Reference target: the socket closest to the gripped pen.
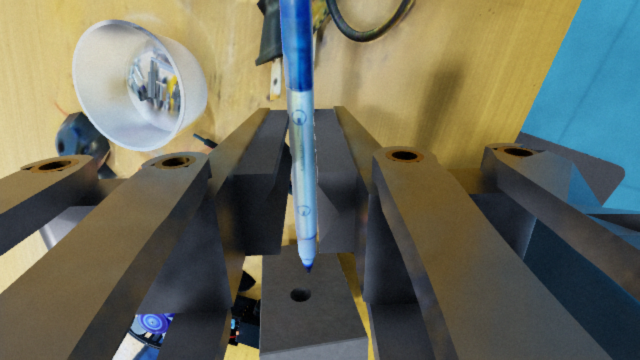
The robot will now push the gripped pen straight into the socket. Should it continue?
Not yet. Swing the gripped pen's rear end 14 degrees further from the camera, pivoting on its leading end. Move the gripped pen 4.8 mm to the left and 0.8 mm nearer to the camera. Then slide it straight in.

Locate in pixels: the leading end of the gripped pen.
(308, 273)

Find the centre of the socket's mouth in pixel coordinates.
(300, 294)

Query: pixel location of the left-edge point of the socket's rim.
(290, 295)

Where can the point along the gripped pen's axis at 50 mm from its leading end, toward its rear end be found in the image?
(305, 194)

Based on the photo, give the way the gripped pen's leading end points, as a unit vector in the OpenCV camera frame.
[0.01, 0.84, 0.55]

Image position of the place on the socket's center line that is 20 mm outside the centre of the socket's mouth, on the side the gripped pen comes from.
(298, 261)

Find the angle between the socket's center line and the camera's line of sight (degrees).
50 degrees

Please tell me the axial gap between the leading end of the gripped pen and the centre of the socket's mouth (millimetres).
12.0 mm

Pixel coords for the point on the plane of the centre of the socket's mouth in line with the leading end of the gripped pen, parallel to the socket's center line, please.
(309, 292)
